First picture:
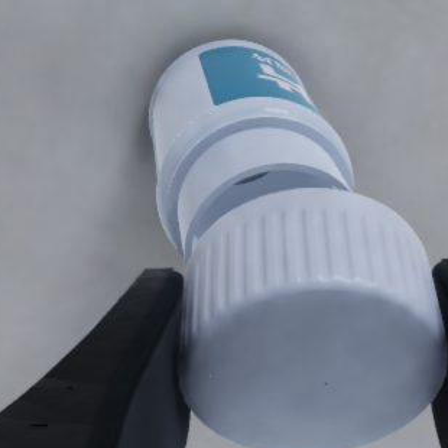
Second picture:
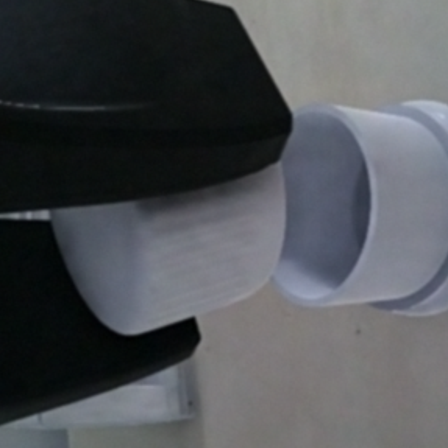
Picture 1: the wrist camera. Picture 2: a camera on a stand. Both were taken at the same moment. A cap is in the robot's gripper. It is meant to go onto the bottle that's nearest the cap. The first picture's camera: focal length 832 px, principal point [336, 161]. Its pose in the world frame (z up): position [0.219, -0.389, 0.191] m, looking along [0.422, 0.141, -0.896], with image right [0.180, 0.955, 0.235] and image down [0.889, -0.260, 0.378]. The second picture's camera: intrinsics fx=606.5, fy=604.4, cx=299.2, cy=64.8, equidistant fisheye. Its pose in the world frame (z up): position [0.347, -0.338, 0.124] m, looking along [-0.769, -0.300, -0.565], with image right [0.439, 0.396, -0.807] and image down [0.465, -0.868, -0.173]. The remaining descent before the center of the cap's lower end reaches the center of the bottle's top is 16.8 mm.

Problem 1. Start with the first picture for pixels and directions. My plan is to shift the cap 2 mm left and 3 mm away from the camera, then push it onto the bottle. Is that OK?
Not yet. Swing the cap's back end 12° right and 11° toward the camera, pivoting on its leading end. Then make that move, and slide it straight on.
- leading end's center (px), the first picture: [307, 281]
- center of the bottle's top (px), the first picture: [278, 248]
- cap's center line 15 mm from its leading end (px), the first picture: [314, 361]
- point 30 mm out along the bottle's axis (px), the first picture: [316, 353]
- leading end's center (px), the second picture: [203, 172]
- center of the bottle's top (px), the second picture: [306, 204]
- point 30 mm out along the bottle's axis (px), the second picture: [112, 190]
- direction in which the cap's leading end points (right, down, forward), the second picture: [0.75, -0.09, 0.65]
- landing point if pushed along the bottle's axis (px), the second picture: [303, 181]
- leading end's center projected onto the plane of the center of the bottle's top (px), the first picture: [286, 229]
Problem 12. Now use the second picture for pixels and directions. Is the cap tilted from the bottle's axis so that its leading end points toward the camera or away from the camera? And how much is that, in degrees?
away, 4°
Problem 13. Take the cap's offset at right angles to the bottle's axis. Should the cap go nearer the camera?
Yes
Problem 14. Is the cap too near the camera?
No
